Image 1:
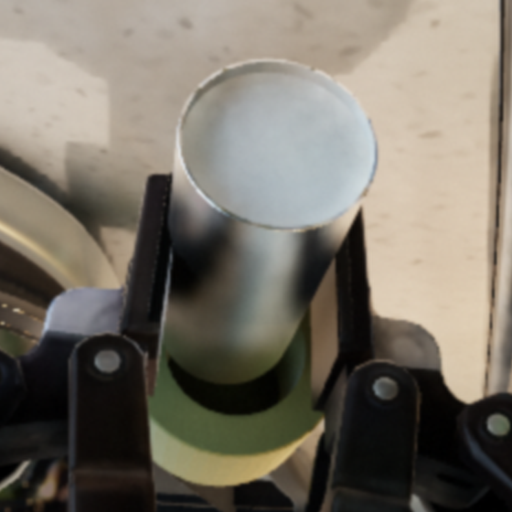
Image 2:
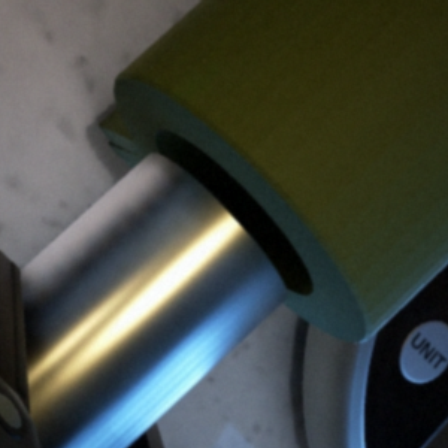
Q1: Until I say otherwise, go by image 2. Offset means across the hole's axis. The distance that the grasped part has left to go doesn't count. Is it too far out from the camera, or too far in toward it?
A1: Too far out from the camera, 6.6 mm.
